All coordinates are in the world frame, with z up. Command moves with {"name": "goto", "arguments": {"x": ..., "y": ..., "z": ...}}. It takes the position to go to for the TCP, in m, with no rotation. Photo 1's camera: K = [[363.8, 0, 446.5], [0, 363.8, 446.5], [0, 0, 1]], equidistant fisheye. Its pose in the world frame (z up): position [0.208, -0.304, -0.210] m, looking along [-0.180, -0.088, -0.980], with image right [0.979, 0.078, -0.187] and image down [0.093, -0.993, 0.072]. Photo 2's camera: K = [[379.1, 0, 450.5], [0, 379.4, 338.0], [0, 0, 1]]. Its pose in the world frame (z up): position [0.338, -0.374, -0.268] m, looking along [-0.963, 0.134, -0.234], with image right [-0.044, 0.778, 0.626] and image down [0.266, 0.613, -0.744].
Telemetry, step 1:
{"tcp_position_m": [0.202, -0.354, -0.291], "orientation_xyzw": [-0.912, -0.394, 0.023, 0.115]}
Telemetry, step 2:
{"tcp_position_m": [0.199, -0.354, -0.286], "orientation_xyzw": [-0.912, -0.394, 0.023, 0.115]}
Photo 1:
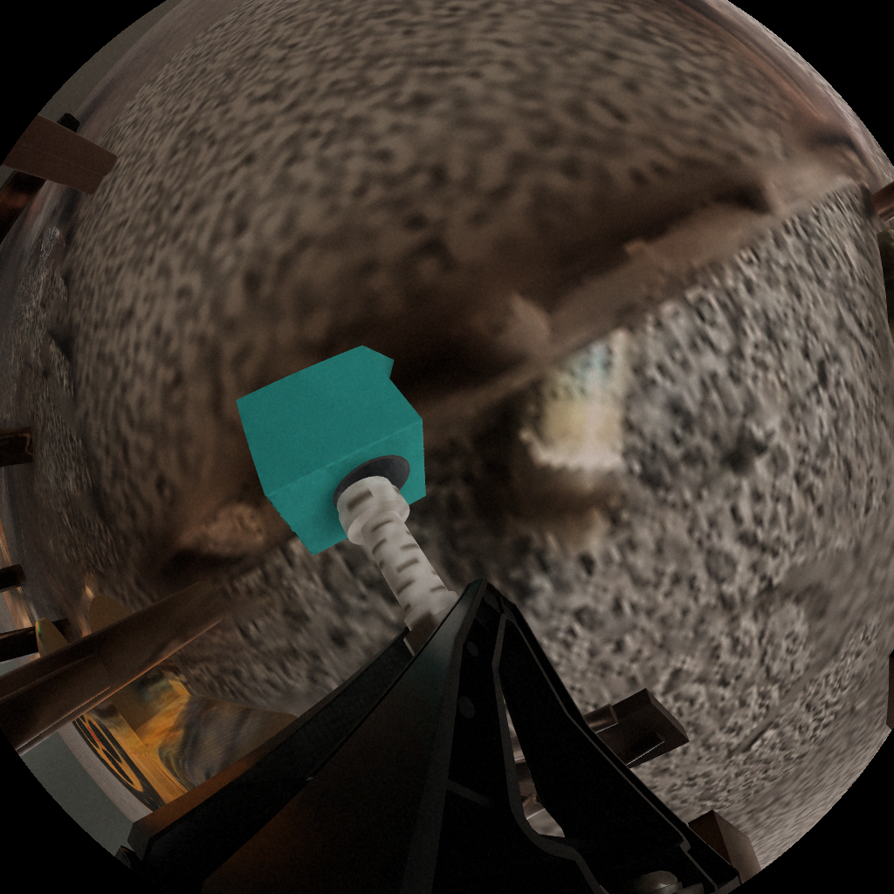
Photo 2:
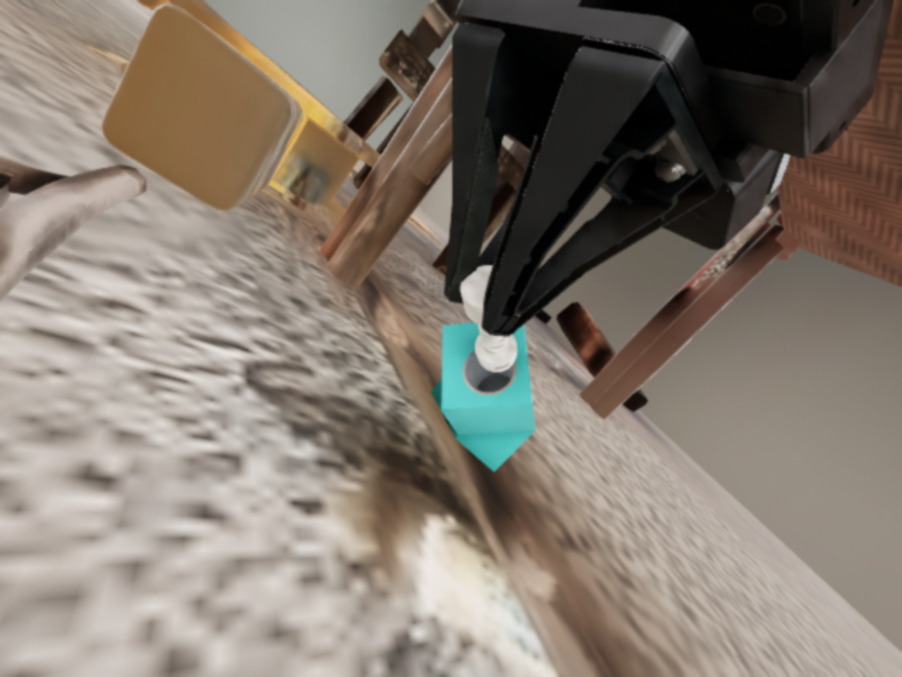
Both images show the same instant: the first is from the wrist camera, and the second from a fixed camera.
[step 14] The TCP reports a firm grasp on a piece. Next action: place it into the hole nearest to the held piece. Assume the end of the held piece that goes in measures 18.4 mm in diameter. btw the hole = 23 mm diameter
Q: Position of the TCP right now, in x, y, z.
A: [0.199, -0.354, -0.286]

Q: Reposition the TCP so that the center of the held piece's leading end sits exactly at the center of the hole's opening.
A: {"name": "goto", "arguments": {"x": 0.199, "y": -0.352, "z": -0.294}}

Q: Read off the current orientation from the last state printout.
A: [-0.912, -0.394, 0.023, 0.115]

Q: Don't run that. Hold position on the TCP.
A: {"name": "goto", "arguments": {"x": 0.199, "y": -0.354, "z": -0.286}}
